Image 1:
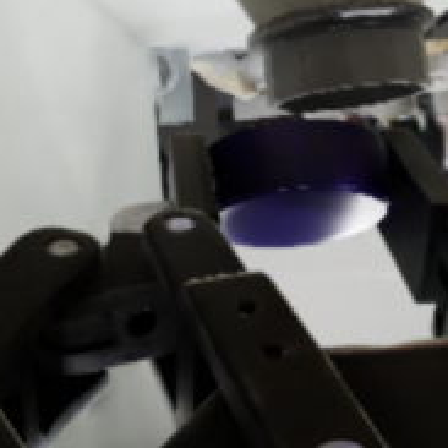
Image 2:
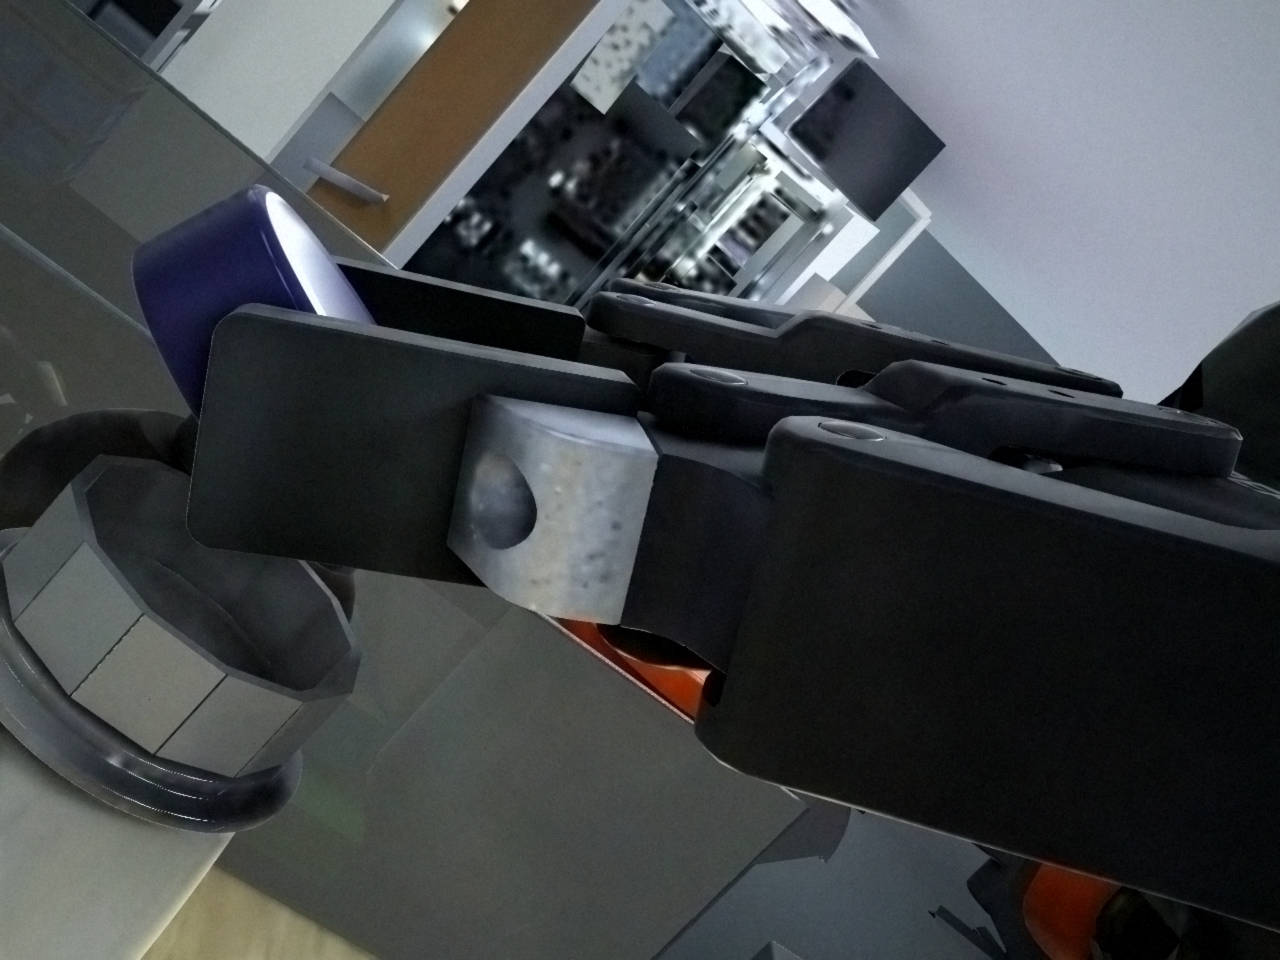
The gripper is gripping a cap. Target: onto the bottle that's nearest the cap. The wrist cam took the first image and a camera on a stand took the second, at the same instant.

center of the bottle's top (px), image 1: (350,99)
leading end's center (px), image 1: (291,158)
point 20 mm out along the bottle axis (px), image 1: (362,194)
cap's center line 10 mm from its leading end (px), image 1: (295,202)
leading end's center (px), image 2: (250,413)
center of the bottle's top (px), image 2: (226,573)
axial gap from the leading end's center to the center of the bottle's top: 10.5 mm
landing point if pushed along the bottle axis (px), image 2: (189,484)
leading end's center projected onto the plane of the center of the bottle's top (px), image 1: (285,110)

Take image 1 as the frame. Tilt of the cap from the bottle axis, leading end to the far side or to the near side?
far side

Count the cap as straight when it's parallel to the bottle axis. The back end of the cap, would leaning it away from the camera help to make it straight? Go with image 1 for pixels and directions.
Yes

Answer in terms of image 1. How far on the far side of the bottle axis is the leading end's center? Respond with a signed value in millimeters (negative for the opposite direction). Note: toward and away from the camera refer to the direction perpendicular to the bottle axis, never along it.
4.8

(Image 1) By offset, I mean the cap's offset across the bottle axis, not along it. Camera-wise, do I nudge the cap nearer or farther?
nearer

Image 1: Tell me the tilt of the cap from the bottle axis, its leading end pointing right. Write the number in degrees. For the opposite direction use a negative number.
0

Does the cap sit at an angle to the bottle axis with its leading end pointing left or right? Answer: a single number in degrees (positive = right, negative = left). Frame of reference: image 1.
0
